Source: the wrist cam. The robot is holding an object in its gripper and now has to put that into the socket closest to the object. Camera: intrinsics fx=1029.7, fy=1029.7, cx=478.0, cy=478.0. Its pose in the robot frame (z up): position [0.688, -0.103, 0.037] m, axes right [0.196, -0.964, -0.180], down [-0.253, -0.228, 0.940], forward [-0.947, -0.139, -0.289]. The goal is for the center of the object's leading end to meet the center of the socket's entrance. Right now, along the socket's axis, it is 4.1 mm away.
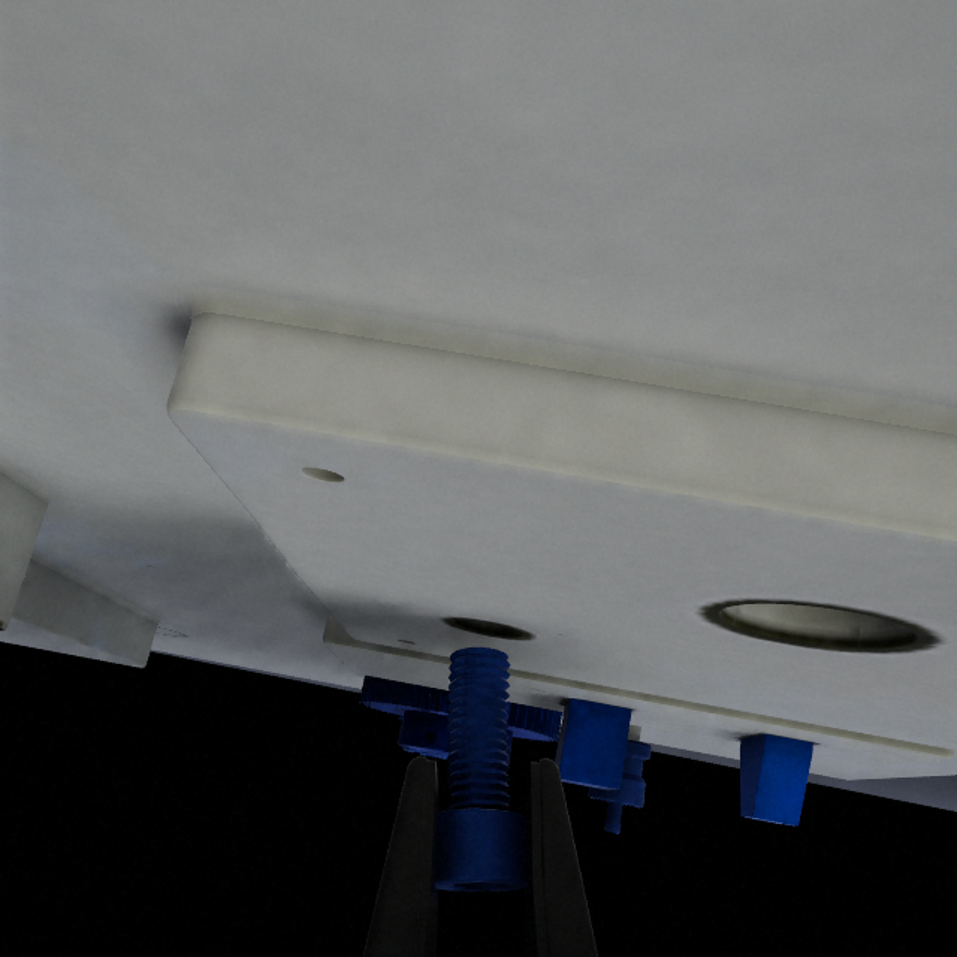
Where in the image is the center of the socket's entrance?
(488, 628)
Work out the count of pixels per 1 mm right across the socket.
7.5
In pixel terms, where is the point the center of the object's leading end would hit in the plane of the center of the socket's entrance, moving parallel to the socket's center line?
(485, 625)
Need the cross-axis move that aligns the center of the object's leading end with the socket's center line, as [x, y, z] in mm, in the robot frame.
[-2.3, -0.9, 0.0]
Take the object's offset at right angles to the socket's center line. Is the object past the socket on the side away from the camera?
No
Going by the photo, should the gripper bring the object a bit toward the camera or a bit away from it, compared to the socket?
A bit away from the camera, 2.4 mm.
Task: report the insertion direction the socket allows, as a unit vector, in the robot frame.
[0.00, 0.00, -1.00]
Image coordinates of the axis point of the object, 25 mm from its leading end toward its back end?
(480, 859)
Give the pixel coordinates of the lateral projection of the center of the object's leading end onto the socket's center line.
(483, 659)
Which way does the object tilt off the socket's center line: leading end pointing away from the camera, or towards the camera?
Away
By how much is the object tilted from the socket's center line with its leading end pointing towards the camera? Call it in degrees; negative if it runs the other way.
-11
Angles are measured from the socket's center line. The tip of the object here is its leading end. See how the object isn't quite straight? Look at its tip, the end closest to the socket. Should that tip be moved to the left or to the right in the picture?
Right
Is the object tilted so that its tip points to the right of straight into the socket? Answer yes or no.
no
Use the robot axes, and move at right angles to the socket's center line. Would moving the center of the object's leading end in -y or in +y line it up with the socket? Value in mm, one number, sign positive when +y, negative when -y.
-0.9
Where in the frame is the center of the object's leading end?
(479, 656)
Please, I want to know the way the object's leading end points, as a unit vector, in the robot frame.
[-0.22, 0.14, -0.97]
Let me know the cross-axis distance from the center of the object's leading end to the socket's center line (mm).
2.4 mm
